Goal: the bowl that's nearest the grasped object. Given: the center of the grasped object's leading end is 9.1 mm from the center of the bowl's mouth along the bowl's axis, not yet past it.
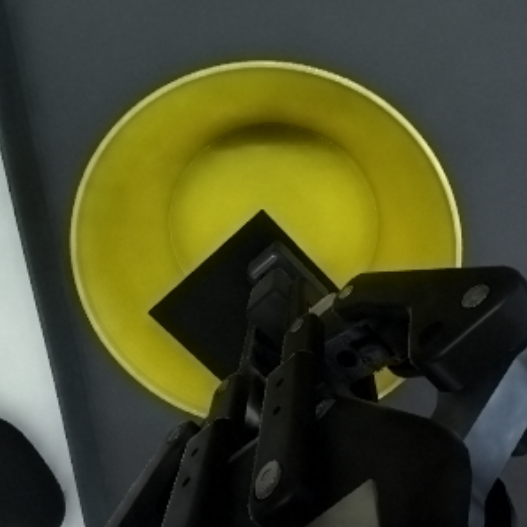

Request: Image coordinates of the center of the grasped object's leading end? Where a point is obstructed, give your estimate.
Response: [251, 308]
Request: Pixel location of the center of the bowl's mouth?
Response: [265, 266]
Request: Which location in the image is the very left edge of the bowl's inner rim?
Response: [75, 225]
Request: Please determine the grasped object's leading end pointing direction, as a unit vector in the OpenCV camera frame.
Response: [0.02, -0.28, 0.96]
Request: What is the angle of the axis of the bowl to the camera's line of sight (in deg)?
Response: 21 degrees
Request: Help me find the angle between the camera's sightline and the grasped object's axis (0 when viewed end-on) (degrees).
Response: 26 degrees
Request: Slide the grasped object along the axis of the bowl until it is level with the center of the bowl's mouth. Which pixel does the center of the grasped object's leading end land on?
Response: [253, 300]
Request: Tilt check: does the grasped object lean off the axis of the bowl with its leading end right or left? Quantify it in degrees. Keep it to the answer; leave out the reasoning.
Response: 0 degrees
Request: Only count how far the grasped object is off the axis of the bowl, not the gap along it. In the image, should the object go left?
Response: No
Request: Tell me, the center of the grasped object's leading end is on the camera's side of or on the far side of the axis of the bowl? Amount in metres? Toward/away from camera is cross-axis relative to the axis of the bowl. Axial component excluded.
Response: Far side, 0.018 m
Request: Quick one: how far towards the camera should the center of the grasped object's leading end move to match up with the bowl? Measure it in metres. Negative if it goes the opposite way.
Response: +0.018
